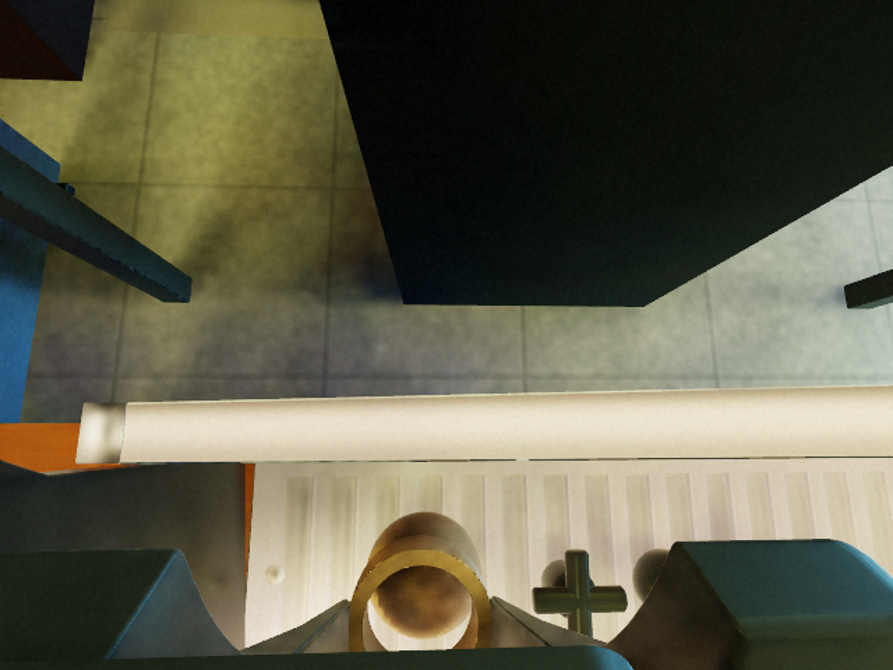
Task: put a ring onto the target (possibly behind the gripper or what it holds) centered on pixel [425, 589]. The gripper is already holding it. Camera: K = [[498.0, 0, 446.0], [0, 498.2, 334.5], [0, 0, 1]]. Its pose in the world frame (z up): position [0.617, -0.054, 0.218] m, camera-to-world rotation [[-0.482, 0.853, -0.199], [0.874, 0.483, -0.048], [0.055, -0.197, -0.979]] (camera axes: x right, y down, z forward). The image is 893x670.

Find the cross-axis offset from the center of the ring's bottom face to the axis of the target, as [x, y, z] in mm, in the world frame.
[-3.8, -0.3, 0.0]

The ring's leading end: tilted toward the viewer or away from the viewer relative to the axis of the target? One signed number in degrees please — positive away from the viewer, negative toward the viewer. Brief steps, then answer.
Leading end at (420, 604)
10 mm back along its center line: (420, 618)
If it were straight, that would be at (420, 616)
The difference has a component of 2.1 px away from the viewer
At about 3.79 px/mm, that's 2.1 / 3.79 = 0.6 mm
Its rear end leans asin(0.6 / 10) = 3° that way, so its leading end points toward the viewer
=> -3

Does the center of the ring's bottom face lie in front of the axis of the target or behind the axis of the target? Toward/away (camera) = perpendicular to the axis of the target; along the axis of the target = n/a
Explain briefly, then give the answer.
Leading end at (420, 604), target at (425, 589)
Gap along the axis ≈ 2.5 mm
Pushed straight on, it lands at (420, 602)
Its miss has a component of 12.0 px away from the viewer
Scale that way ≈ 3.45 px/mm
Offset = 12.0 / 3.45 = 3.5 mm
=> behind

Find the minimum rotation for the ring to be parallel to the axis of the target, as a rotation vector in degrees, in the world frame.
[2, -3, 0]

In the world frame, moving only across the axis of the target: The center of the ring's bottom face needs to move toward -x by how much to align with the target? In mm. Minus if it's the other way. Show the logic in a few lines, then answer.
Move to the right ≈ 1.7 mm, along [-0.51, 0.86, 0.00]
Move away from the viewer ≈ -3.5 mm, along [0.86, 0.51, 0.00]
x: 1.7 × -0.51 + -3.5 × 0.86 = -3.9 mm
=> 3.9

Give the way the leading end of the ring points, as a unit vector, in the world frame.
[-0.05, -0.03, -1.00]

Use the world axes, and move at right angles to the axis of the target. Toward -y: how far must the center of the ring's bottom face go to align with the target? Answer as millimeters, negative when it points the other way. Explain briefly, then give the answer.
Move to the right ≈ 1.7 mm, along [-0.51, 0.86, 0.00]
Move away from the viewer ≈ -3.5 mm, along [0.86, 0.51, 0.00]
y: 1.7 × 0.86 + -3.5 × 0.51 = -0.3 mm
=> 0.3

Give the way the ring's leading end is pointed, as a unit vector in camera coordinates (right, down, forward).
[-0.06, 0.14, 0.99]

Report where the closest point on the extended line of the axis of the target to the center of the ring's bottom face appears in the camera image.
(425, 592)
